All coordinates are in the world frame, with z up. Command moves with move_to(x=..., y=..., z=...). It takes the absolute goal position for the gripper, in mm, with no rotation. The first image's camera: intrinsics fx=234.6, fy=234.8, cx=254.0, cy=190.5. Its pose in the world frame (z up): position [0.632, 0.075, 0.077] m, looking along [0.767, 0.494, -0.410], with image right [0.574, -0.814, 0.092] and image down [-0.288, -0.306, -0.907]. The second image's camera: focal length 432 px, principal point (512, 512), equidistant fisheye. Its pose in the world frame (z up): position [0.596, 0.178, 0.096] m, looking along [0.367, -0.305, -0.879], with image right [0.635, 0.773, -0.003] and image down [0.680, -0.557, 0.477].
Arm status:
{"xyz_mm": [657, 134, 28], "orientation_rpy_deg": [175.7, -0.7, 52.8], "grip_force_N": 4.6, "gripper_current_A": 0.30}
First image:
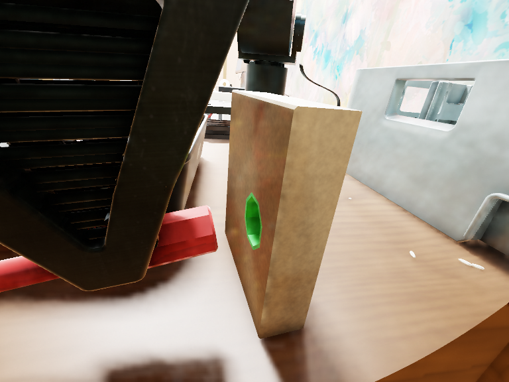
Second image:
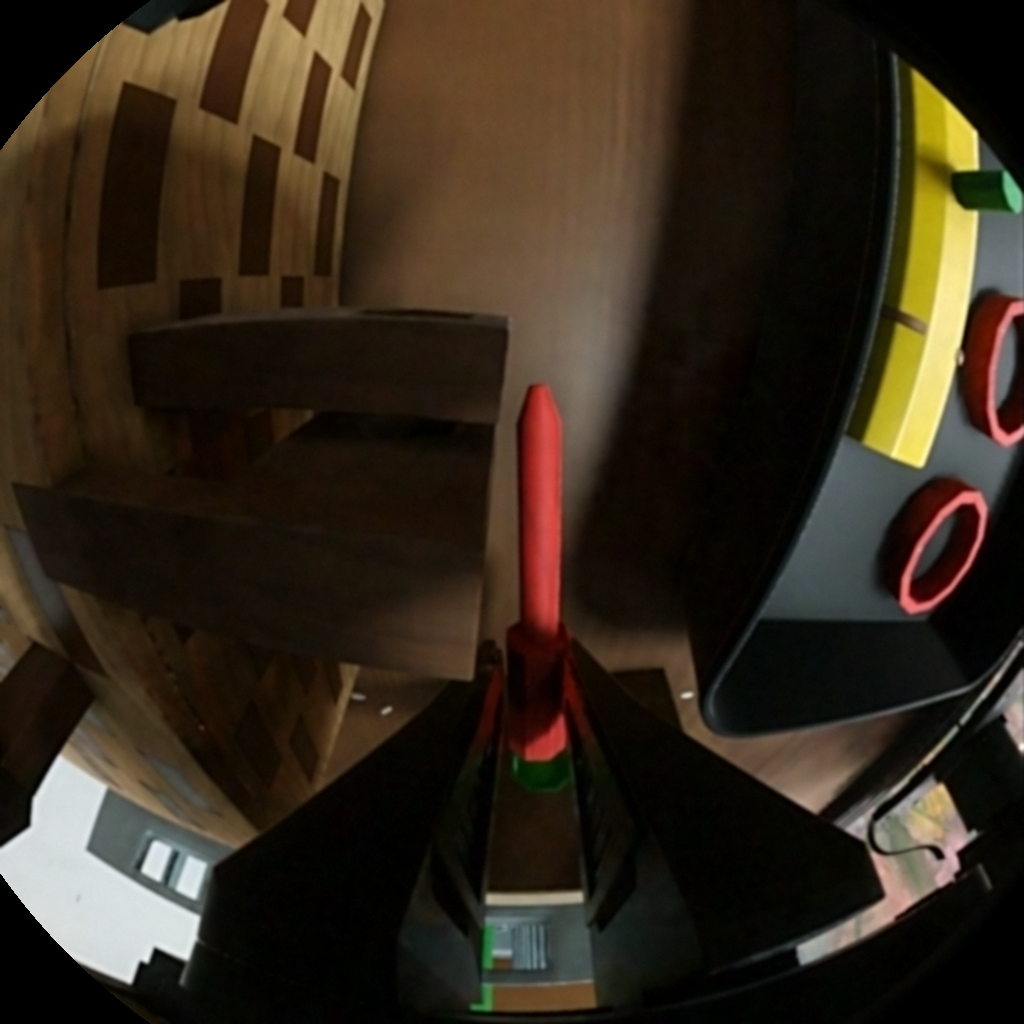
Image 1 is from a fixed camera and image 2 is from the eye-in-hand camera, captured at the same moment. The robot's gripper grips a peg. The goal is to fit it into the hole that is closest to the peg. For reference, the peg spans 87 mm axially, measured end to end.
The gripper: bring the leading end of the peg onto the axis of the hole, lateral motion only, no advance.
move_to(x=658, y=136, z=28)
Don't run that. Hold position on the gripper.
move_to(x=657, y=134, z=28)
